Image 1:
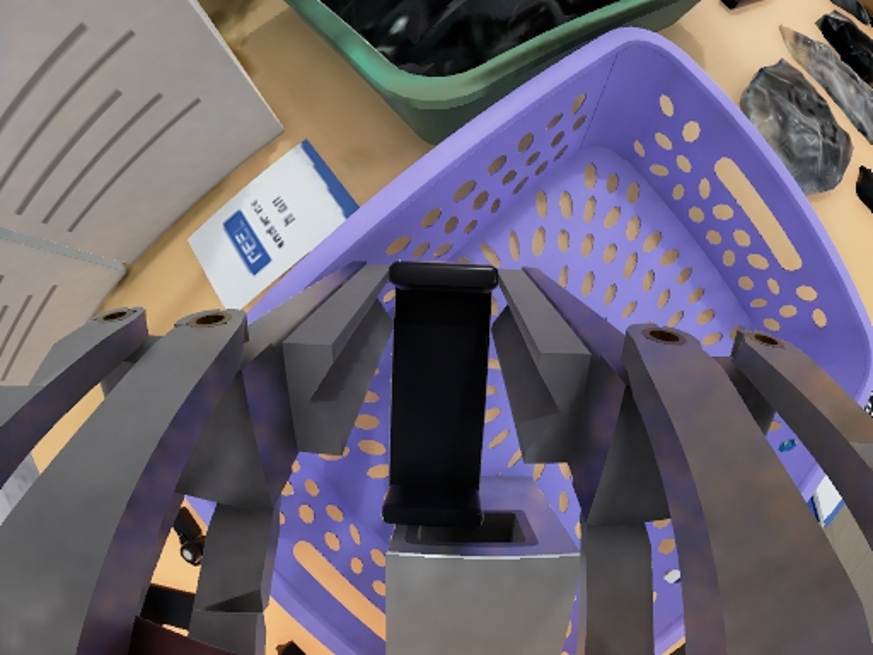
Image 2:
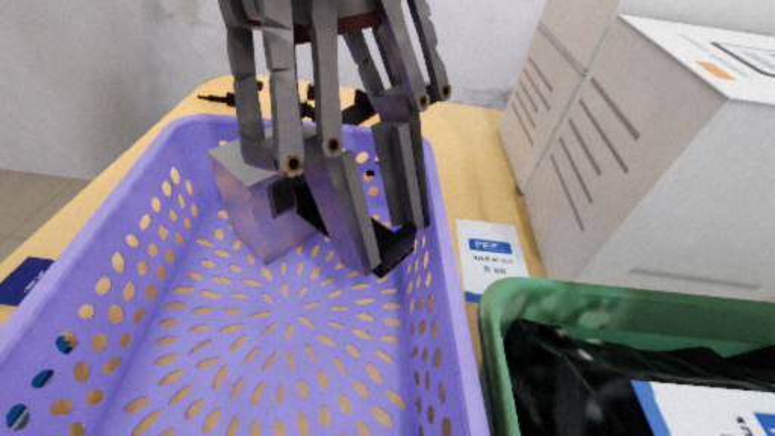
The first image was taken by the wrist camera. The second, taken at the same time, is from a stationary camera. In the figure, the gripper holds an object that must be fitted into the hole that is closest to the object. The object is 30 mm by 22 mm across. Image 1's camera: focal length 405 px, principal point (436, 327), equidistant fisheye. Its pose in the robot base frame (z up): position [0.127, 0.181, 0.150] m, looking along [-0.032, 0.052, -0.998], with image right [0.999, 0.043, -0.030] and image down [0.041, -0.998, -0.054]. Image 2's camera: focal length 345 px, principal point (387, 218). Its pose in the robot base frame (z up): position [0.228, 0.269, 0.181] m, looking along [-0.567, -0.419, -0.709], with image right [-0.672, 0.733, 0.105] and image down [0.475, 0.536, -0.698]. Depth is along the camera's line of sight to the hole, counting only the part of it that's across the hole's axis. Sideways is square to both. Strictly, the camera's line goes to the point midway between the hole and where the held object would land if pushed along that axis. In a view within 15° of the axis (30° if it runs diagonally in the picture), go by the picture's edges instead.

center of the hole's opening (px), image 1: (470, 526)
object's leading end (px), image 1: (432, 512)
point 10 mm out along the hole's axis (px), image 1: (472, 496)
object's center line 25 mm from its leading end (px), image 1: (436, 438)
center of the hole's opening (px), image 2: (295, 190)
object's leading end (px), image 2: (312, 191)
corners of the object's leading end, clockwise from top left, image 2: (290, 187), (328, 168), (331, 194), (296, 214)
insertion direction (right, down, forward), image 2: [-0.73, -0.54, 0.42]
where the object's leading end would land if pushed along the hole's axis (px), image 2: (311, 190)
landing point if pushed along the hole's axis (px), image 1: (432, 516)
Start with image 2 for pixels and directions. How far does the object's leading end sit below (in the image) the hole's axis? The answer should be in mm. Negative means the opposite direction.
-6.2
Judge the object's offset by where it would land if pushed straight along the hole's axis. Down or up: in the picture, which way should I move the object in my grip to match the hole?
down
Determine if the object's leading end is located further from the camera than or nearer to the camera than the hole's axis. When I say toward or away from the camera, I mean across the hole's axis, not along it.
further
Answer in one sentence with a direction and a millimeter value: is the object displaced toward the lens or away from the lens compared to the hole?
It is displaced 11.8 mm away from the lens.
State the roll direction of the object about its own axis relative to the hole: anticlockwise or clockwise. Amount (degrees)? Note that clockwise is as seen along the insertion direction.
1 degree anticlockwise
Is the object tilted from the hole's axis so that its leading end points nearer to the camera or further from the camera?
further
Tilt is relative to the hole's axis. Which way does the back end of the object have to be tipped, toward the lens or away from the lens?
Away from the lens
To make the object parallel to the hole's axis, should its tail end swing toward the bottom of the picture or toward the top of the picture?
down
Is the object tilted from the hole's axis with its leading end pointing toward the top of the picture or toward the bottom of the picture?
down
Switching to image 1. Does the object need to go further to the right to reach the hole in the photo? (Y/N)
Y
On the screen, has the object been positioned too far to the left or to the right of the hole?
It has been positioned too far to the left.
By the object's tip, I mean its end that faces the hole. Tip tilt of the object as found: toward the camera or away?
As found, the tip is tilted 5° away from the camera.
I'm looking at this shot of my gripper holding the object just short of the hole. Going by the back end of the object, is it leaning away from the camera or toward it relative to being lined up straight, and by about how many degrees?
Toward the camera, 5°
